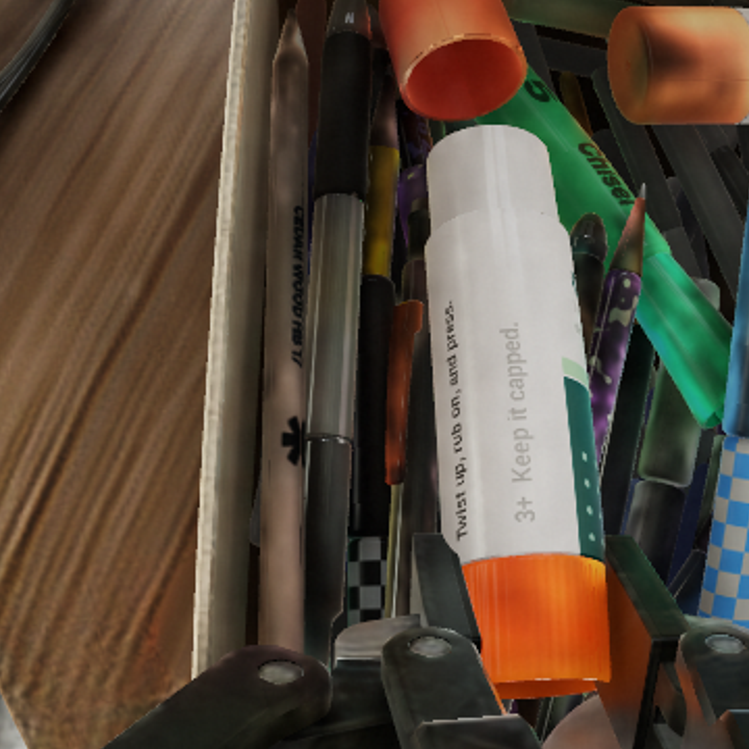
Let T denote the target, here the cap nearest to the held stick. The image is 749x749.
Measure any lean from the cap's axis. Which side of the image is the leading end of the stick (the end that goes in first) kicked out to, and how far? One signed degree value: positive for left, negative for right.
-9°
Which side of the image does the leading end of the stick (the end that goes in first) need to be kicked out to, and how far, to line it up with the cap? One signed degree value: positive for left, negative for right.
9°
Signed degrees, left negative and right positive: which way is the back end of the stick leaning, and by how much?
-9°
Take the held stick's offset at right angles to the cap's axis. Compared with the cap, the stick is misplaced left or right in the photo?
Left
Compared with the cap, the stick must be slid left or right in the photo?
Right
